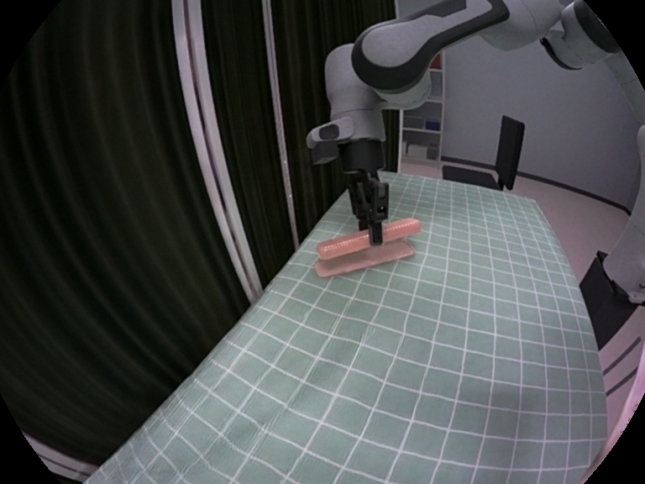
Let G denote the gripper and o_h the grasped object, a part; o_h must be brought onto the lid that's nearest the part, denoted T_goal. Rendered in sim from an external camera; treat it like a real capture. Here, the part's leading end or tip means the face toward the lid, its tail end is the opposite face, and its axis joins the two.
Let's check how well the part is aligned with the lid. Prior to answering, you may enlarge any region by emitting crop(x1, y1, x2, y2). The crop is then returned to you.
crop(250, 130, 480, 360)
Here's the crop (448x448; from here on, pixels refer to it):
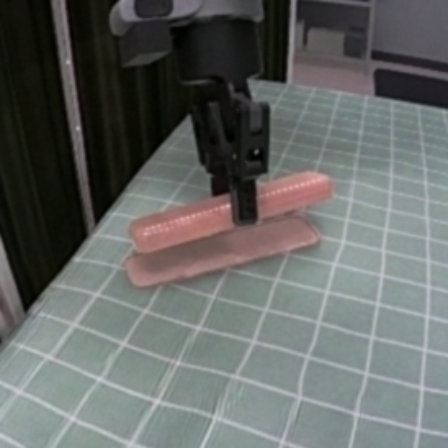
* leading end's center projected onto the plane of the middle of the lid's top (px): (235, 249)

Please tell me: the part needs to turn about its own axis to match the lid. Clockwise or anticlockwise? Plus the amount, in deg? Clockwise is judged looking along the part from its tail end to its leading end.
anticlockwise, 1 degree

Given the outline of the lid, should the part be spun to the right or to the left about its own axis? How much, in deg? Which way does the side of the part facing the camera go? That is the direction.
right, 1 degree
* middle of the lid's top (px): (226, 246)

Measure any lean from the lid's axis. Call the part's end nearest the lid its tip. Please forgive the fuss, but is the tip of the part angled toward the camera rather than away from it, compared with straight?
Yes

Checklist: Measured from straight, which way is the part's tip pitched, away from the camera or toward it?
The tip is pitched 19° toward the camera.
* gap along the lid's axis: 0.035 m
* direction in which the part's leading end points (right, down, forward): [0.23, 0.94, 0.24]
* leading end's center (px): (236, 219)

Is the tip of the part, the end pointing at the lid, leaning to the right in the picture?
Yes

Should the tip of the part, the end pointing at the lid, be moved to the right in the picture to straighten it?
No

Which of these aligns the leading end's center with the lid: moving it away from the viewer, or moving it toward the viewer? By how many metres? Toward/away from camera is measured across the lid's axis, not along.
Unclear from this view: somewhere between 0.004 m toward and 0.007 m away. A closer look or another angle would help.
